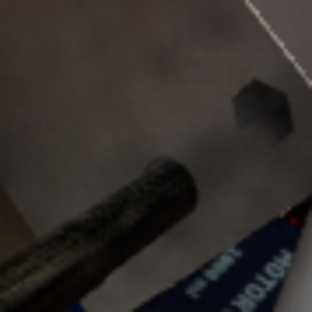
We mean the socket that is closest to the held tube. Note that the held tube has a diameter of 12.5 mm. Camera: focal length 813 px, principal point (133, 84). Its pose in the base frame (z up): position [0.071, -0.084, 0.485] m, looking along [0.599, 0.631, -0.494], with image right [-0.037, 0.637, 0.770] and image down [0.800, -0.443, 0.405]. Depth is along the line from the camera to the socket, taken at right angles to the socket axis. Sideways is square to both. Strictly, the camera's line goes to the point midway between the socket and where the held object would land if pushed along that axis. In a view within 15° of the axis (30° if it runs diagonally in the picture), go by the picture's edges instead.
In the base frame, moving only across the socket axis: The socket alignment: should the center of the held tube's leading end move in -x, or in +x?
+x
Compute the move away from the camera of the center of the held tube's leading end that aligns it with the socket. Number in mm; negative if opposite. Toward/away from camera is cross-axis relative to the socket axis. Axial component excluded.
3.9
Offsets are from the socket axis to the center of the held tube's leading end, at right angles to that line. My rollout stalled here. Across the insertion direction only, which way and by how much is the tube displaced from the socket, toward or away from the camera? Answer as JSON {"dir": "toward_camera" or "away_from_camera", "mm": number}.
{"dir": "toward_camera", "mm": 3.9}
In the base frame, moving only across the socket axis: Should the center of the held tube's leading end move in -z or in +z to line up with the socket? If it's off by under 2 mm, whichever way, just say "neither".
-z
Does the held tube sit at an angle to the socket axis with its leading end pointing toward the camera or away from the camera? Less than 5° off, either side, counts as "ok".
ok
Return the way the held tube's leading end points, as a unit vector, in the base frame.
[0.15, 0.99, 0.01]
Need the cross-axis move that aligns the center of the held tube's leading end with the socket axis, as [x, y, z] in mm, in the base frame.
[2.7, -0.5, -2.9]
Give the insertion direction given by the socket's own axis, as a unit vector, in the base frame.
[0.17, 0.99, 0.00]
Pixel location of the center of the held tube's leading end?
(175, 187)
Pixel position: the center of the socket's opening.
(169, 186)
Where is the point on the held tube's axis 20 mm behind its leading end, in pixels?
(108, 234)
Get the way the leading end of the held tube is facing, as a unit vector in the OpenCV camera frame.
[0.63, -0.32, 0.71]
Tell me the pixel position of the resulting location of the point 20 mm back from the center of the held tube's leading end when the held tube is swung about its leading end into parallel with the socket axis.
(109, 232)
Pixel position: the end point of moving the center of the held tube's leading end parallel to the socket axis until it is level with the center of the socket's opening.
(183, 182)
